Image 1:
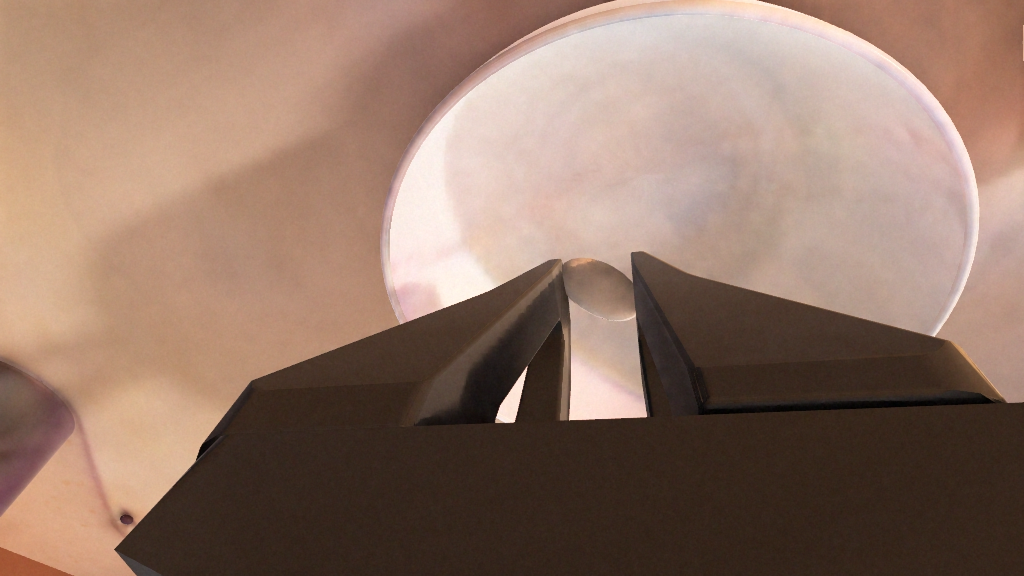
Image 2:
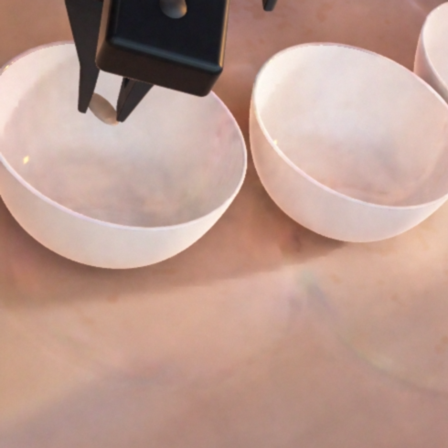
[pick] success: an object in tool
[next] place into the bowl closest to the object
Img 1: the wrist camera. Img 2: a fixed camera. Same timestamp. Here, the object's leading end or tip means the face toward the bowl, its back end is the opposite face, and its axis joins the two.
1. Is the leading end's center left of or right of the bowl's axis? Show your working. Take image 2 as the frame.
Leading end at [101, 110], bowl at [121, 131]
Gap along the axis ≈ 3.3 mm
Pushed straight in, it lands at [99, 116]
Its miss has a component of 24.4 px left
Scale that way ≈ 2.3 px/mm
Offset = 24.4 / 2.3 = 10.6 mm
So: Left
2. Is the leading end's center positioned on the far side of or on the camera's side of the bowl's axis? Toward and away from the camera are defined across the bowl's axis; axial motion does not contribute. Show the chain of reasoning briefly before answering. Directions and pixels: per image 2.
Image 2: leading end at [101, 110], bowl at [121, 131]
Image 1: leading end at [600, 287], bowl at [649, 299]
Let g be the gap along the axis, d the offset away from image 2's camera, and s the offset to the right in image 2
s ≈ -10.6 mm
In image 2 it looks 6.1 mm out along the axis: 0.73 g + 0.68 d + 0.01 s = 6.1
In image 1 it looks -3.0 mm out along the axis: 0.66 g - 0.74 d + 0.09 s = -3.0
Solving: g = 3.2 mm, d = 5.7 mm
So: Far side
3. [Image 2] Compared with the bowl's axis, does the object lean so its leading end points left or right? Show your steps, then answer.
Leading end at [101, 110]
10 mm back along its center line: [108, 95]
If it were straight, that would be at [105, 94]
The difference has a component of 2.7 px right
At about 2.34 px/mm, that's 2.7 / 2.34 = 1.2 mm
Its back end leans asin(1.2 / 10) = 7° that way, so its leading end points left
So: Left
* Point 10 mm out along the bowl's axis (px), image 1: [651, 331]
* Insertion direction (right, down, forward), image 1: [0.14, -0.65, 0.75]
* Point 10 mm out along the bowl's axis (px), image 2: [125, 115]
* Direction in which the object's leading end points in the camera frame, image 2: [-0.50, 0.57, 0.65]
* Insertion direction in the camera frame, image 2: [-0.40, 0.58, 0.71]
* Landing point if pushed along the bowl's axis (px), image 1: [600, 277]
